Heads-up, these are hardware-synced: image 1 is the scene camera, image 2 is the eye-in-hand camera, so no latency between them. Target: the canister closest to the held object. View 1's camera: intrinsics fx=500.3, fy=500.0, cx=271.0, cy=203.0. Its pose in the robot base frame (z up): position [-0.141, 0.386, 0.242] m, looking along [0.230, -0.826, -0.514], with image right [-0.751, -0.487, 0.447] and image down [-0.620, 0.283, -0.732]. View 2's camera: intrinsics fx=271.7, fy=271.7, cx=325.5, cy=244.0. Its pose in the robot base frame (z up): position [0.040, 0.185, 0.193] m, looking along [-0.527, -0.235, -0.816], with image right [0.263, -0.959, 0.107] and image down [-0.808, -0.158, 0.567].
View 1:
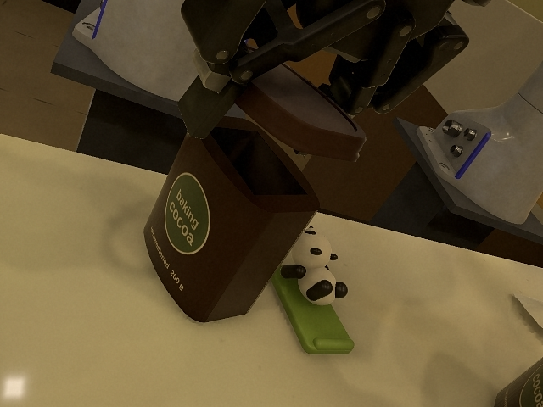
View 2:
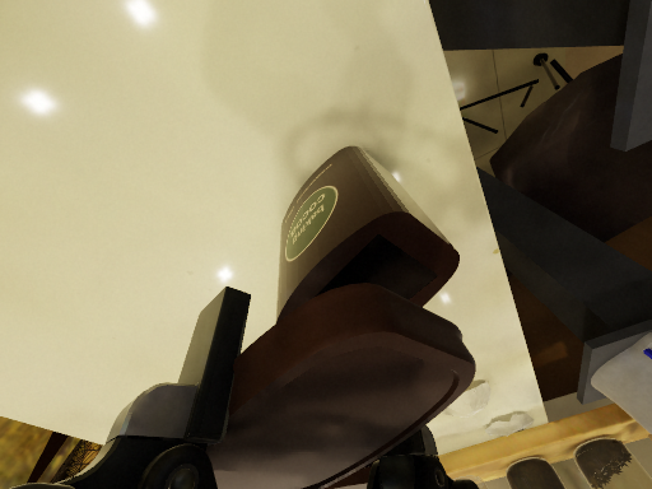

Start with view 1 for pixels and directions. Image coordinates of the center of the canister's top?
(255, 159)

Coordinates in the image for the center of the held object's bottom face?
(273, 103)

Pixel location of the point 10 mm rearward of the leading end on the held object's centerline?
(282, 86)

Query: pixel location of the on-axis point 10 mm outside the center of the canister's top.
(263, 146)

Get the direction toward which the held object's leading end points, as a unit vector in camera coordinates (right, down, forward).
[-0.47, 0.78, 0.42]

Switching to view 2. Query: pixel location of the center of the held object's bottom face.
(315, 399)

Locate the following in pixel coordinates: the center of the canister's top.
(363, 298)

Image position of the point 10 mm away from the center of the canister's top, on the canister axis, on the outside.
(368, 313)

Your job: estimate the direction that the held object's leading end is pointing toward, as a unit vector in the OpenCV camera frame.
[-0.21, -0.56, 0.80]

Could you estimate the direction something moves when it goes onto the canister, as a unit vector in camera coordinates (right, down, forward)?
[-0.11, -0.57, 0.82]

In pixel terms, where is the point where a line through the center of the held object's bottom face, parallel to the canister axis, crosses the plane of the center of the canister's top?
(307, 297)

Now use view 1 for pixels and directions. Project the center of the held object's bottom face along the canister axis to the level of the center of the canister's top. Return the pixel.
(235, 173)

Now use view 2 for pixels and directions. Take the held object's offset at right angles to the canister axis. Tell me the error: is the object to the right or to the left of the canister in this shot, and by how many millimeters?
To the left, 26.5 millimeters

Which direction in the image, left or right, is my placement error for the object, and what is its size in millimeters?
Left, 26.5 mm

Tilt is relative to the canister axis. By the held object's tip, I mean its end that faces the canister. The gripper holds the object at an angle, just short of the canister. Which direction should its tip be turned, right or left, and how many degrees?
Right, 6 degrees

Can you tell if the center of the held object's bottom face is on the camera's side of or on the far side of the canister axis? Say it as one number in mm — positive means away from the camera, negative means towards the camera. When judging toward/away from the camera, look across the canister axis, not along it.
-8.0

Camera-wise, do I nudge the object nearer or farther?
farther

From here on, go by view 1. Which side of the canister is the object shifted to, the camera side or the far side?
The camera side, 26.9 mm.

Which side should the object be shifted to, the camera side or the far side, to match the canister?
The far side, 26.9 mm.

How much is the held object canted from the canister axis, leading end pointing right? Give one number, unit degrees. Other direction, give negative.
0
